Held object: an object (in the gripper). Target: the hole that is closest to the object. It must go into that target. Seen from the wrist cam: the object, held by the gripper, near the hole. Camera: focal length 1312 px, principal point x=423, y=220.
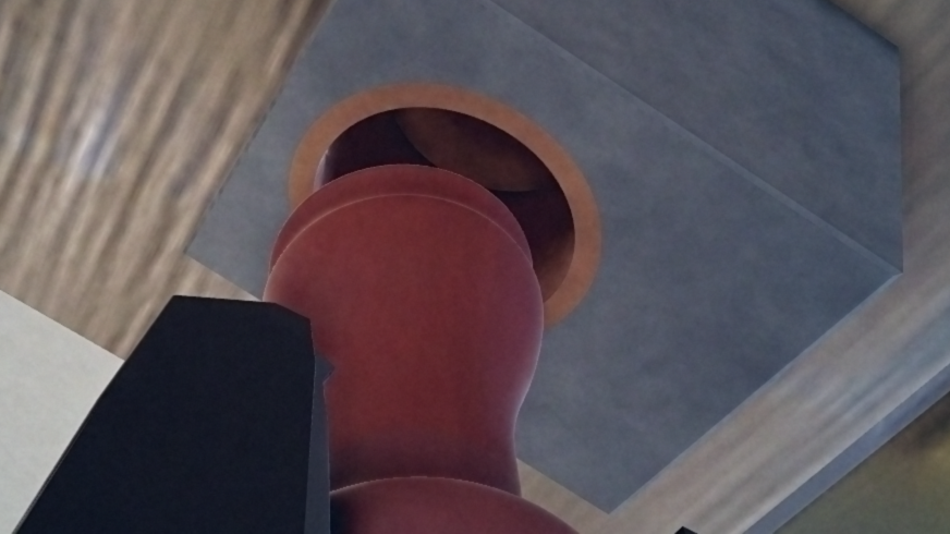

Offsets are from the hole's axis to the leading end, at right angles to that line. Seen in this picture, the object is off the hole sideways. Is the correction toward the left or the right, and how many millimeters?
Toward the right, 1.6 mm
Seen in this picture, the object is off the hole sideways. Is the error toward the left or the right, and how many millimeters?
Toward the left, 1.6 mm
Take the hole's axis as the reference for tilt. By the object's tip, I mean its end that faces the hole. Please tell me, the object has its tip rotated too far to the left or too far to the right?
Too far to the left.
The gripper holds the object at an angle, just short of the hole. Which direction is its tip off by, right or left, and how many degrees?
Left, 15 degrees
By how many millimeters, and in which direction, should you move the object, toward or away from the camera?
3.3 mm away from the camera
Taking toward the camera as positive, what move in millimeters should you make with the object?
-3.3 mm
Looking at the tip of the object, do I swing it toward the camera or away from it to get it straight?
Toward
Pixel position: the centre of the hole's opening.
x=441, y=223
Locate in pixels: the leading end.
x=401, y=274
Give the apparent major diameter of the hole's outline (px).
271
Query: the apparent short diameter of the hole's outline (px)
207
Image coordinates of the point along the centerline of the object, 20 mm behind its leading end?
x=406, y=411
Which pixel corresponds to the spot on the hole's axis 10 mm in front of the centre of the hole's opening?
x=414, y=283
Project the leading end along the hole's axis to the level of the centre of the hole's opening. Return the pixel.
x=437, y=194
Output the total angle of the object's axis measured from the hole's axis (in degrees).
18
